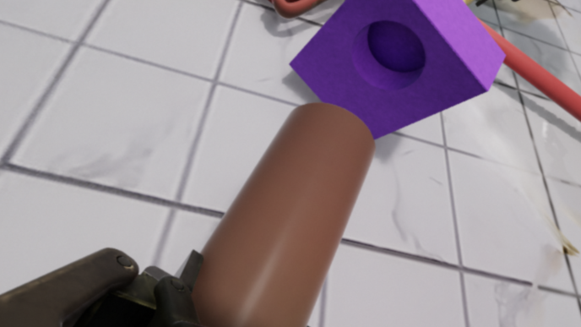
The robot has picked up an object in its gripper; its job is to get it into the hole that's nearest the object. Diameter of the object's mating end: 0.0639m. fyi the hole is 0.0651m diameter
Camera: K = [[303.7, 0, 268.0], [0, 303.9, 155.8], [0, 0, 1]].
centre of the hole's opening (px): [385, 57]
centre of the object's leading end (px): [329, 136]
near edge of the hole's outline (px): [410, 28]
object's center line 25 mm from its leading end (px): [315, 163]
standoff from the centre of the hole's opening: 109.9 mm
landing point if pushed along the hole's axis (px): [395, 58]
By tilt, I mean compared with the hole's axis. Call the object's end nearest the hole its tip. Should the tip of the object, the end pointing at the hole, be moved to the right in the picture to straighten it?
Yes
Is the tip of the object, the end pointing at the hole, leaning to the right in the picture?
No
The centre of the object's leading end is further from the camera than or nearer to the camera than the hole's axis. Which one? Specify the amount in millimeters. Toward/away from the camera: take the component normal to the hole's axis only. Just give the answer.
5.1 mm nearer
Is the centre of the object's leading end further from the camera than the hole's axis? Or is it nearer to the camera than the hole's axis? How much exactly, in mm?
5.1 mm nearer
